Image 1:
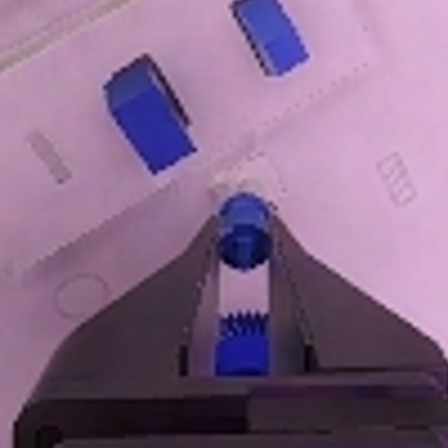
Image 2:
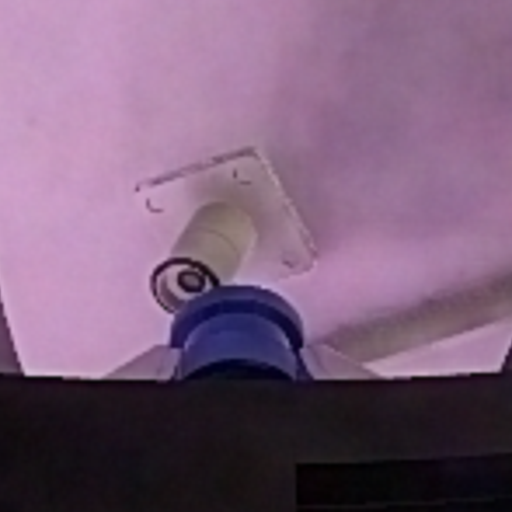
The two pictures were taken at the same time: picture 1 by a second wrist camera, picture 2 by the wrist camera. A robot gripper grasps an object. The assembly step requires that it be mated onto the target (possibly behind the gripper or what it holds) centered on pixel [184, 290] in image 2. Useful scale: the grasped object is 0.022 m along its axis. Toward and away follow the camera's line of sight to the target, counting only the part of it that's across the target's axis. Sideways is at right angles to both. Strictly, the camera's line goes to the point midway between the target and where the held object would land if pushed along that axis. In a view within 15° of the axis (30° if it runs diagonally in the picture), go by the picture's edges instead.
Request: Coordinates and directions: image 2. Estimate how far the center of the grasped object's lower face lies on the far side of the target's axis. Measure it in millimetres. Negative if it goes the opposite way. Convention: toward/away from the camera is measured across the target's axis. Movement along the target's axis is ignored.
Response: 0.2
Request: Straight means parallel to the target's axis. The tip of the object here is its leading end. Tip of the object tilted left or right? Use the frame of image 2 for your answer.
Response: Left
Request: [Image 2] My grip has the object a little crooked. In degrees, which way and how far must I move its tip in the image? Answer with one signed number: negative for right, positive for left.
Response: -14°
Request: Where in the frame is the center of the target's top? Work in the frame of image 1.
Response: x=265, y=216
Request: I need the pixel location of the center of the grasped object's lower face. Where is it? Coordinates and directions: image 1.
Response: x=244, y=216
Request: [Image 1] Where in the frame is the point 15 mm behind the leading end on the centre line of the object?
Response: x=244, y=248
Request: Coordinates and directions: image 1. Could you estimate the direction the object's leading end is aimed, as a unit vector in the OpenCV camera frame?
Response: [-0.07, -0.33, 0.94]
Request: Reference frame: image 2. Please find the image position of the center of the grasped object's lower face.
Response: x=237, y=335
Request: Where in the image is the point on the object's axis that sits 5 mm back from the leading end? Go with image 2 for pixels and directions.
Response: x=237, y=359
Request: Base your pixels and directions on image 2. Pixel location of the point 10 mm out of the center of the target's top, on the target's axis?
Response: x=156, y=334
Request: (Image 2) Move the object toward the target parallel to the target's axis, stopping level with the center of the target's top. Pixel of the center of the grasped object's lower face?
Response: x=244, y=322
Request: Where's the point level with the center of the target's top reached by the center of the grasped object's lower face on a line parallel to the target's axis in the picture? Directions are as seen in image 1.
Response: x=241, y=210
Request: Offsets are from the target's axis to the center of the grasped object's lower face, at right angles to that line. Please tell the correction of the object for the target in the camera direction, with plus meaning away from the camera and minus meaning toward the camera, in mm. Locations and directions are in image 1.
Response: +5.8 mm
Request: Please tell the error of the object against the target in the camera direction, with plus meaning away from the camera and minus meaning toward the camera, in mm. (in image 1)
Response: -5.8 mm
